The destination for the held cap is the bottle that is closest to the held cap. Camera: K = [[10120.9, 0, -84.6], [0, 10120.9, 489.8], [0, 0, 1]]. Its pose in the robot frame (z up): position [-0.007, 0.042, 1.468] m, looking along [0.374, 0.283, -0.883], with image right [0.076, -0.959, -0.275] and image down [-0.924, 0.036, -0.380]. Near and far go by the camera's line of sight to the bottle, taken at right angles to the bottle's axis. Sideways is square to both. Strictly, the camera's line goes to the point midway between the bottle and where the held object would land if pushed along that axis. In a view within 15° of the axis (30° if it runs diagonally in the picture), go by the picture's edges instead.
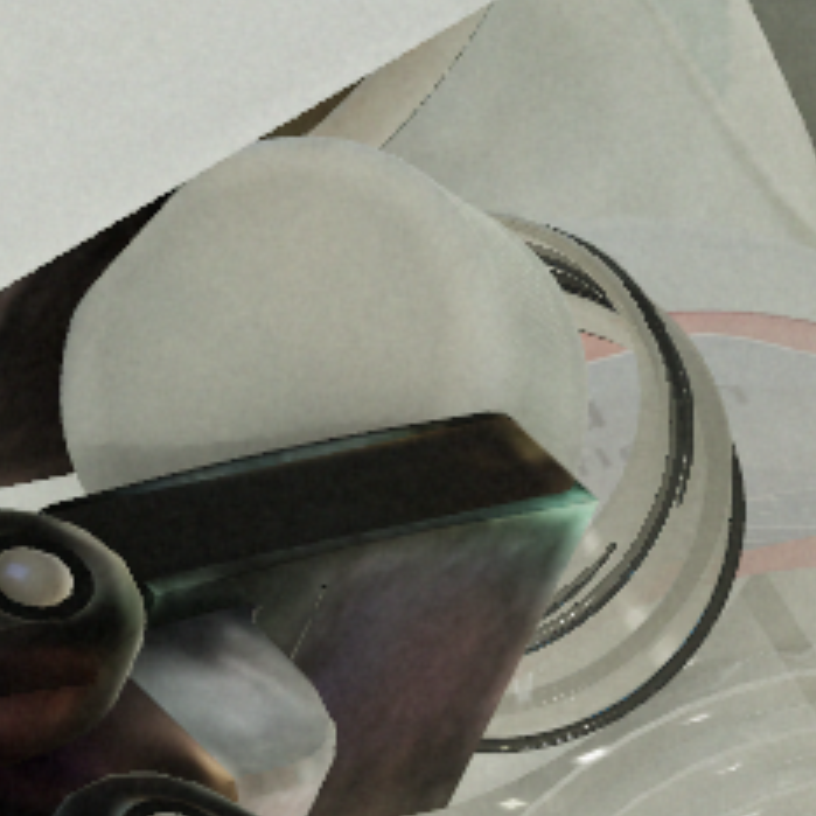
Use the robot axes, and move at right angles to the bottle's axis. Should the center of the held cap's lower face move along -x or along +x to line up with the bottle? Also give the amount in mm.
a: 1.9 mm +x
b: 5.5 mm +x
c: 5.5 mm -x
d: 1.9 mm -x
a
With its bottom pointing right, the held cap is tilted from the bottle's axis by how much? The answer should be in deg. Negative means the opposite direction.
10.8
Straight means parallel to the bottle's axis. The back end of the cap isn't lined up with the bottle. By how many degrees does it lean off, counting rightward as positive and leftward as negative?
-10.8°
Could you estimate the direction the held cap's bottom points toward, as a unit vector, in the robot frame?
[0.11, -0.15, -0.98]
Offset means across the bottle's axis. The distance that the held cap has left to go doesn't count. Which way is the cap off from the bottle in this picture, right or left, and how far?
Left, 3.8 mm
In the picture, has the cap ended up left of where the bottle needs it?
Yes
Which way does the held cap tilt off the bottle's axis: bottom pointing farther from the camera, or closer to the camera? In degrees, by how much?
farther, 0.8°
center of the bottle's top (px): (439, 410)
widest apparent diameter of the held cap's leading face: 484 px
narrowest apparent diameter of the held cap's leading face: 424 px
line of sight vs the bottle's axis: 26.7°
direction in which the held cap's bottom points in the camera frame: [0.42, 0.27, 0.87]
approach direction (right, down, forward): [0.27, 0.38, 0.88]
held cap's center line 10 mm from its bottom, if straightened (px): (320, 352)
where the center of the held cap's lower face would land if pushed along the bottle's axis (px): (378, 445)
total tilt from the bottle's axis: 10.8°
